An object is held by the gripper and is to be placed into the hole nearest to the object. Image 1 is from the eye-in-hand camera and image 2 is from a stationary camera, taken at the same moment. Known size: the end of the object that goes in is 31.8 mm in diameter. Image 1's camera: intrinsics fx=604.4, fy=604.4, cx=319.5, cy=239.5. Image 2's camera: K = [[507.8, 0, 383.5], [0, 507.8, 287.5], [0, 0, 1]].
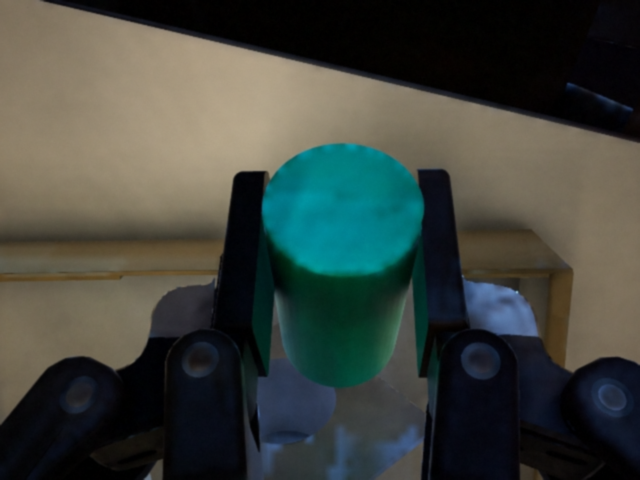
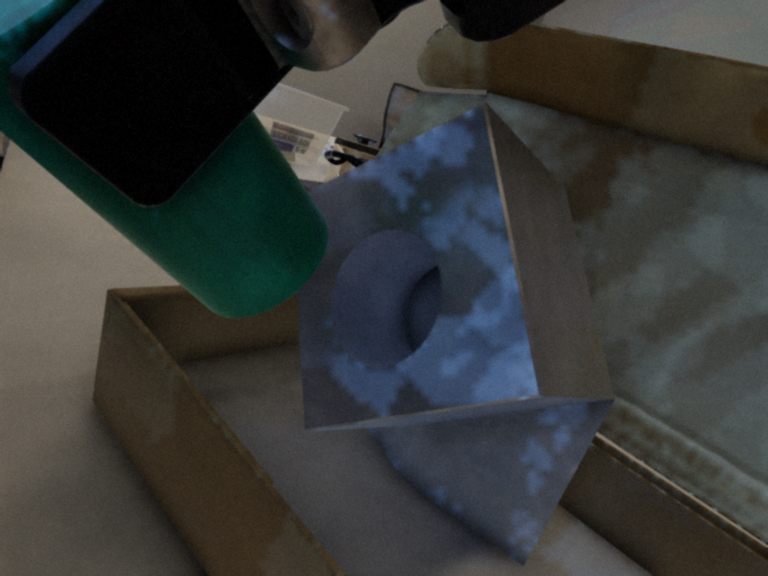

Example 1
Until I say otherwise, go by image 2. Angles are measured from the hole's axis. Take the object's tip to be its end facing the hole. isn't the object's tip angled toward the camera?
no
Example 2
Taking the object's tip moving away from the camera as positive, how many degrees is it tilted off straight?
6°
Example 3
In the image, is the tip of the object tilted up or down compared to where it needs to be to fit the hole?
down
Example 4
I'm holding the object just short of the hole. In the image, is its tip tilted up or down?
Down
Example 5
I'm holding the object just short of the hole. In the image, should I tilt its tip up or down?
Up
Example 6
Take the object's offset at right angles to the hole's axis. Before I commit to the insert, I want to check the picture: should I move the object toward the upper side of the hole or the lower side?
Move it toward the lower side in the picture.
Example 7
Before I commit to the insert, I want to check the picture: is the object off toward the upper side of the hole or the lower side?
It's off toward the upper side in the picture.
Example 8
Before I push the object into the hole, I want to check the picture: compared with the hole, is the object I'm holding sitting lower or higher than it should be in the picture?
higher
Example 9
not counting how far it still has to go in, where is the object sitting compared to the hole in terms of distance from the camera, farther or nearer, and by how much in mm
farther, 17 mm
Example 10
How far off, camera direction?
17 mm too far from the camera.
